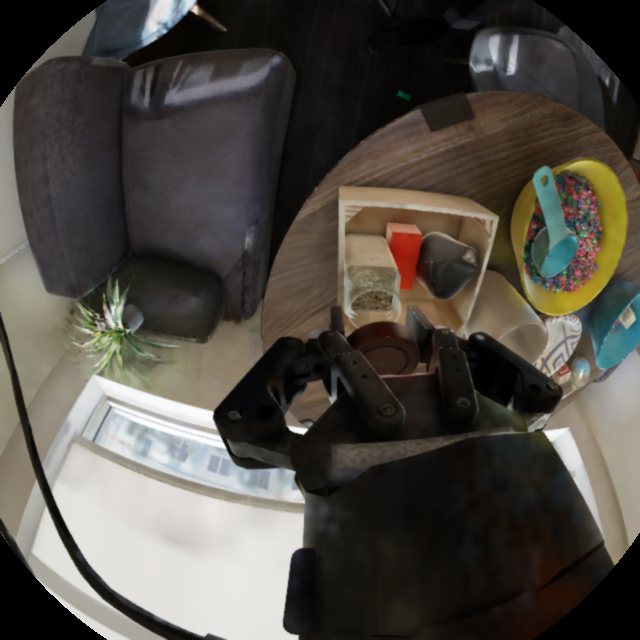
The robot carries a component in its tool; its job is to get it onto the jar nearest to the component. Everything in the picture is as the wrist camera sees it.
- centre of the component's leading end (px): (379, 349)
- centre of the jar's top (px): (374, 311)
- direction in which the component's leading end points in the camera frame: [0.02, -0.65, 0.76]
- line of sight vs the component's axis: 48 degrees
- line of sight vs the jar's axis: 37 degrees
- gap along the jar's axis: 37 mm
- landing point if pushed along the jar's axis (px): (373, 311)
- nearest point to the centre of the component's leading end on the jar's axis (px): (380, 349)
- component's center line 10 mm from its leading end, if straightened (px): (381, 361)
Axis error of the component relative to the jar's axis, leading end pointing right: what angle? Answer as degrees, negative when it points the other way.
-2
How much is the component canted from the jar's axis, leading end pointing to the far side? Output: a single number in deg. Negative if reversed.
-3
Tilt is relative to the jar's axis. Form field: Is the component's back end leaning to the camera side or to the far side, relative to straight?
The back end leans 3° to the far side.
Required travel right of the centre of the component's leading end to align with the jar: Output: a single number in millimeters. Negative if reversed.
1
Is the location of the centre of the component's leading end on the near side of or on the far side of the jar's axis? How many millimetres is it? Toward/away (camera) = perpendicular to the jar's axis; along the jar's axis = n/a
0 mm
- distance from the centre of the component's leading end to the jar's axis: 1 mm
